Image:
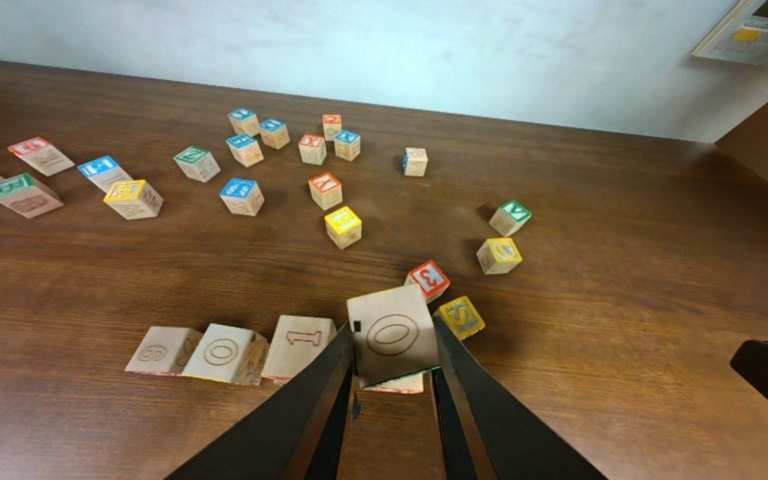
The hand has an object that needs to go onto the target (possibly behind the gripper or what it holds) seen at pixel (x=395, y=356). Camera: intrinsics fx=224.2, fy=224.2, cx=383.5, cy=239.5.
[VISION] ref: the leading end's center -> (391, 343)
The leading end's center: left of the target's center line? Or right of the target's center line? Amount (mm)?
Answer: left, 4 mm

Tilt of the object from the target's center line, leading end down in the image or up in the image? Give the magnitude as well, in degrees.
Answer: up, 2.0°

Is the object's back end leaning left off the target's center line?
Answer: yes

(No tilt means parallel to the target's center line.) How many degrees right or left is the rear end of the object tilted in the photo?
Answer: 5.3° left.

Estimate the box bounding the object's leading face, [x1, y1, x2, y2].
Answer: [354, 304, 432, 389]

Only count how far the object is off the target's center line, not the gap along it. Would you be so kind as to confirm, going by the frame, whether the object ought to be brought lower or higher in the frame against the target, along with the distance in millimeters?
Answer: Lower, 3 mm

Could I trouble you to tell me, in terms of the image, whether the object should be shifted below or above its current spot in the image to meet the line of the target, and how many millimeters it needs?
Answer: Below, 3 mm

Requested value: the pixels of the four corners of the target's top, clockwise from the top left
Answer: (370, 324), (421, 329), (423, 392), (364, 387)

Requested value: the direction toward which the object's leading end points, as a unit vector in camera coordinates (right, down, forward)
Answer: [0.01, 0.55, 0.83]

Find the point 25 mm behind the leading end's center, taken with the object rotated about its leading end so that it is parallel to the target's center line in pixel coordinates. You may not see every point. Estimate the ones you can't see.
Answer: (398, 329)

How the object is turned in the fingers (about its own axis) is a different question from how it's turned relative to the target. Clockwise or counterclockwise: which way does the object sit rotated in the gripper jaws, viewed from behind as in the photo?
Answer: Counterclockwise

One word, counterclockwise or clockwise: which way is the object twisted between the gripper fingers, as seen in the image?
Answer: counterclockwise

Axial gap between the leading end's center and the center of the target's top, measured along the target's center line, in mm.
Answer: Can't tell exactly from nearly end-on: roughly 16 to 30 mm. A look from the side would help.

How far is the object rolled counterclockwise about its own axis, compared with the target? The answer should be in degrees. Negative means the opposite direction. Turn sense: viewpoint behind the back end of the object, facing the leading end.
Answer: 17.4

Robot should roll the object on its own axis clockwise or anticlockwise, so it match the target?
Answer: clockwise

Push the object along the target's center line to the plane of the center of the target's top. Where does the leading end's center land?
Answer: (387, 350)
